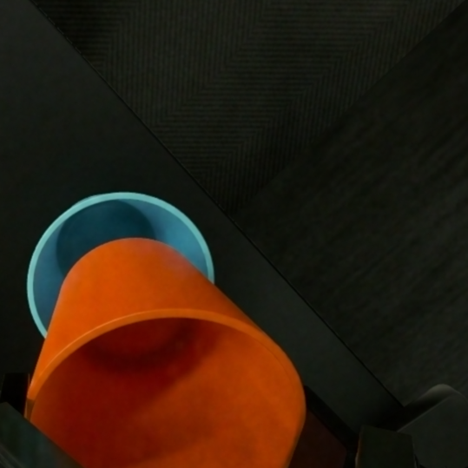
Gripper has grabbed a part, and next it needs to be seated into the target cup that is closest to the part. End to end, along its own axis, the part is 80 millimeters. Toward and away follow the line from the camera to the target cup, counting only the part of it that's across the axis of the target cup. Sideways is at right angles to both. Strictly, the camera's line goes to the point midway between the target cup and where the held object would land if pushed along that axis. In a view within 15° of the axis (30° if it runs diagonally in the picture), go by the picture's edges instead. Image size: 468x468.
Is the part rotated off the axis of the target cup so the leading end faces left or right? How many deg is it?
Right, 4 degrees
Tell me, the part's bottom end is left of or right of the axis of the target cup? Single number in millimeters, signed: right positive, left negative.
0.8
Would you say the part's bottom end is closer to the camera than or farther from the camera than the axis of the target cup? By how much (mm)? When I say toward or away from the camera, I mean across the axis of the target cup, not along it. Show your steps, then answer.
Leading end at [130, 305], target cup at [121, 288]
Gap along the axis ≈ 10.6 mm
Pushed straight in, it lands at [127, 297]
Its miss has a component of 11.0 px farther from the camera
Scale that way ≈ 2.28 px/mm
Offset = 11.0 / 2.28 = 4.8 mm
Answer: Farther, 4.8 mm
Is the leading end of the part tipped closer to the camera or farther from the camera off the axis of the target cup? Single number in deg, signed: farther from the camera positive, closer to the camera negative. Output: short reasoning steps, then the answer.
If it were straight, the part would be seen about 20° from end-on
It's seen about 27° from end-on
Its back end leans 27 - 20 = 7° farther from the camera, so its leading end points closer to the camera
Answer: -7
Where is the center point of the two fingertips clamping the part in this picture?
[148, 394]
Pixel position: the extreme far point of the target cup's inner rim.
[151, 362]
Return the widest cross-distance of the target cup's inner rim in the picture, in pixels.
176 px
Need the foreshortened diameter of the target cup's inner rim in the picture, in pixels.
167 px
